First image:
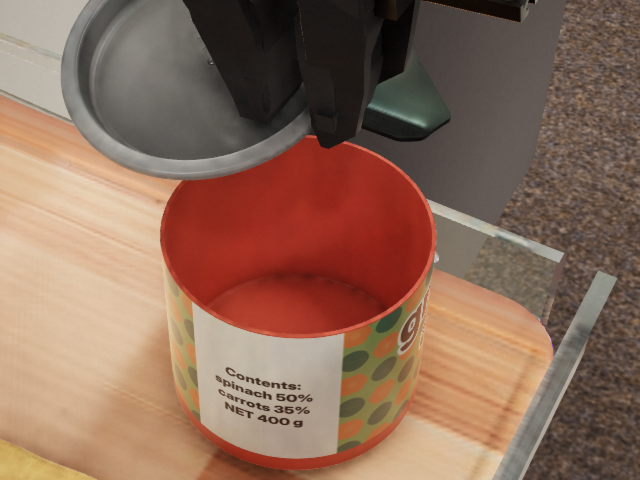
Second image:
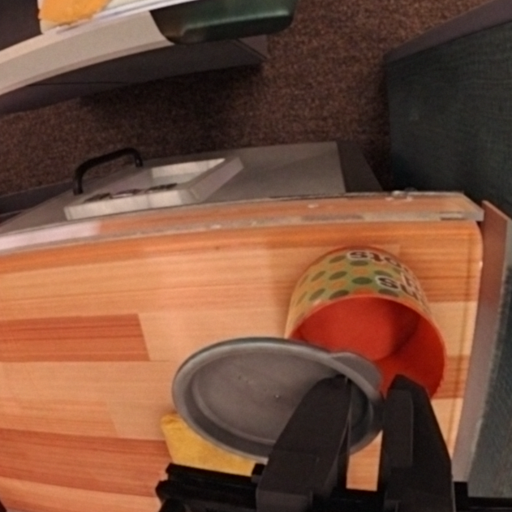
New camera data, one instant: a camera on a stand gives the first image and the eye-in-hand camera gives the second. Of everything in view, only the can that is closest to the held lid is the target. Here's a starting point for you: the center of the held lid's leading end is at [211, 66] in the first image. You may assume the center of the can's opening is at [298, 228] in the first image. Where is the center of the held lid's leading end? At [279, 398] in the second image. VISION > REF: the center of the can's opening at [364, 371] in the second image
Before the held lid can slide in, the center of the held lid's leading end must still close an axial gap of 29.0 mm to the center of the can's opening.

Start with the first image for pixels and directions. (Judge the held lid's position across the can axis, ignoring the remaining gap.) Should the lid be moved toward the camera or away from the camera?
toward the camera
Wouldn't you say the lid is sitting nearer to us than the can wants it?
No
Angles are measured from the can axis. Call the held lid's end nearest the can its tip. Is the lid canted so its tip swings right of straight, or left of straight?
Right
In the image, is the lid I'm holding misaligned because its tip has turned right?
Yes
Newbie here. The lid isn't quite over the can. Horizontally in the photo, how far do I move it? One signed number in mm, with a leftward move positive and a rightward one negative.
-19.1 mm
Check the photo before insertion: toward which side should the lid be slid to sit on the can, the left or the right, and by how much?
The right, 19.1 mm
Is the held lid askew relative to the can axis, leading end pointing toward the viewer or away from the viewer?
Away
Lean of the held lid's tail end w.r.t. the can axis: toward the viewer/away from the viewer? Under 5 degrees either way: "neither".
Toward
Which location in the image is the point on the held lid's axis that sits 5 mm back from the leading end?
[206, 52]
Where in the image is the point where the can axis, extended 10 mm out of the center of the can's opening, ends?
[299, 198]
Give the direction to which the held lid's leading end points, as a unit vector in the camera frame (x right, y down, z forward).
[0.15, 0.49, 0.86]
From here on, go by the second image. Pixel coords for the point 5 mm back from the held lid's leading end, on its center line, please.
[277, 411]
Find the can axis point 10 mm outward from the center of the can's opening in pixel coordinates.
[366, 386]
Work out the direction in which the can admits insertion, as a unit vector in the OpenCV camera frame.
[0.09, -0.49, 0.87]
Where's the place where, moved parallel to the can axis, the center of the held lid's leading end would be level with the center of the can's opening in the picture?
[287, 349]
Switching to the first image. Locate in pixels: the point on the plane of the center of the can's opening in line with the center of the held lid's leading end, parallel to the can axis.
[216, 159]
